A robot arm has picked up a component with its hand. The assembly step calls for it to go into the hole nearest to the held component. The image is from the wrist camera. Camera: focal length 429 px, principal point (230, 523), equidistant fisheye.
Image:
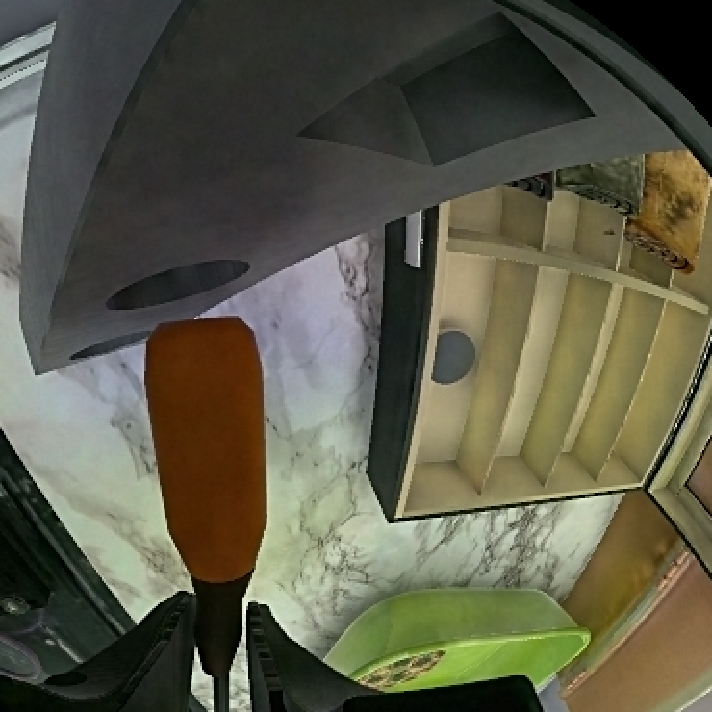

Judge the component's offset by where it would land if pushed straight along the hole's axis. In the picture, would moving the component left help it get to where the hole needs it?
Yes

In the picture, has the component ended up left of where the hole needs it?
No

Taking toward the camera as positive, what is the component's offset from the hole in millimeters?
-8 mm

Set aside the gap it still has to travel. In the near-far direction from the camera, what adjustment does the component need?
Move it nearer the camera.

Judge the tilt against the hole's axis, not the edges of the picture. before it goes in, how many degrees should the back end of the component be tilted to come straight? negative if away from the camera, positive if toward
+8°

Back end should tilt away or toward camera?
toward

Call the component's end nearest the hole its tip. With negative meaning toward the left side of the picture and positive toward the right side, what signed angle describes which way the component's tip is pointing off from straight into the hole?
+12°

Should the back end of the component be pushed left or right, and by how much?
Right, 12°

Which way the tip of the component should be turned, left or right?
It should be turned to the left.
